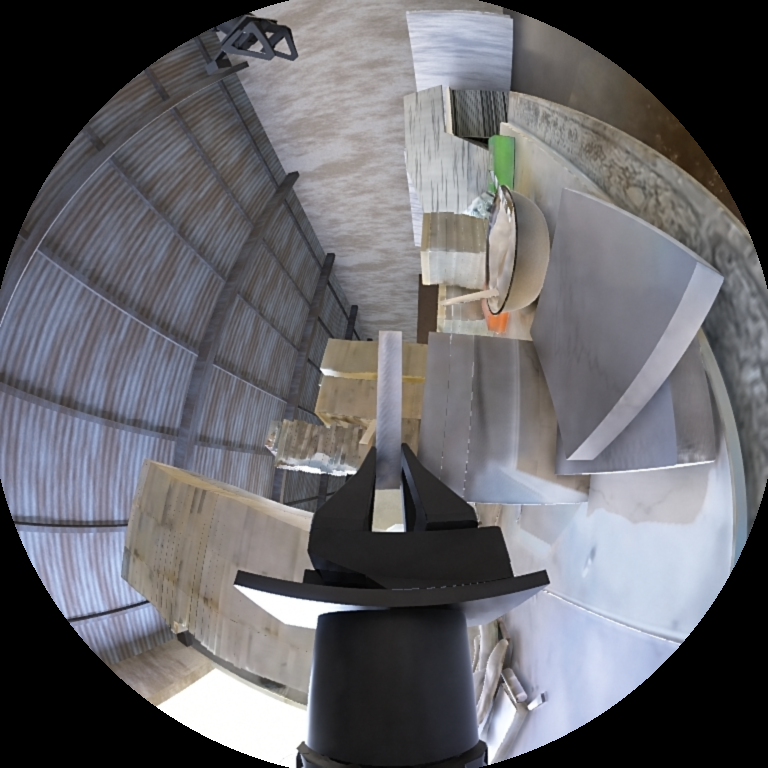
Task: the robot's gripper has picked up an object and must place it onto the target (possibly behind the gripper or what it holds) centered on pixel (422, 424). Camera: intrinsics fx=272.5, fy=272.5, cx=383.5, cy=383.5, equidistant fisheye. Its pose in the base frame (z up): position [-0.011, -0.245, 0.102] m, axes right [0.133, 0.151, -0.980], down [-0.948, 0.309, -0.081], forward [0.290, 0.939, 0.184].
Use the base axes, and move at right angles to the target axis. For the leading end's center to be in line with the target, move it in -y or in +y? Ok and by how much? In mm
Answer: Hard to tell from this view: somewhere between 16.0 mm -y and 4.0 mm +y. I'd look again from closer, or from another side.

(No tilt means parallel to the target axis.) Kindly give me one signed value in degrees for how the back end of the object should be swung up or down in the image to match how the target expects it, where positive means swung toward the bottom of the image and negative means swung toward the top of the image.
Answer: -5°

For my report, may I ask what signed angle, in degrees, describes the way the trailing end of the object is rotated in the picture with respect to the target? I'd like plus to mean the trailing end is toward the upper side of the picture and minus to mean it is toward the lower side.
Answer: -5°

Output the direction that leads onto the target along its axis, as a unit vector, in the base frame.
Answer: [0.00, 0.00, -1.00]

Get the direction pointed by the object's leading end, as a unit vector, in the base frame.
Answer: [0.11, 0.18, -0.98]

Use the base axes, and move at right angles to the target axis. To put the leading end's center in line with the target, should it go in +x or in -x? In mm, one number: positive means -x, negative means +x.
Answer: 4.7

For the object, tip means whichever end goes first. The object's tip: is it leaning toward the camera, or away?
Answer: away

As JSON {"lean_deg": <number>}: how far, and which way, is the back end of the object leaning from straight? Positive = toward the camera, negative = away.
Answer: {"lean_deg": 11}

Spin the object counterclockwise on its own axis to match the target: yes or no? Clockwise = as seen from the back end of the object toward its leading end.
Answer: Yes

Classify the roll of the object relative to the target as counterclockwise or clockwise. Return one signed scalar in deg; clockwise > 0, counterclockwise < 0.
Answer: 3

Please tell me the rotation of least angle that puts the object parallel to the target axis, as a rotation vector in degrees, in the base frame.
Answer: [-10, 6, 0]
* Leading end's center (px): (396, 415)
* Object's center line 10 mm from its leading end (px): (383, 415)
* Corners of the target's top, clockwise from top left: (428, 330), (428, 382), (417, 487), (410, 498)
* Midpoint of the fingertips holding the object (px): (388, 451)
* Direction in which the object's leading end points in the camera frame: [1.00, 0.03, 0.02]
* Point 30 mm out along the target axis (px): (384, 420)
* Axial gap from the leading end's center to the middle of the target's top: 21.4 mm
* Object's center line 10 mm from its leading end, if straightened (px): (383, 414)
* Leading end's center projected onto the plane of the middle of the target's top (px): (423, 418)
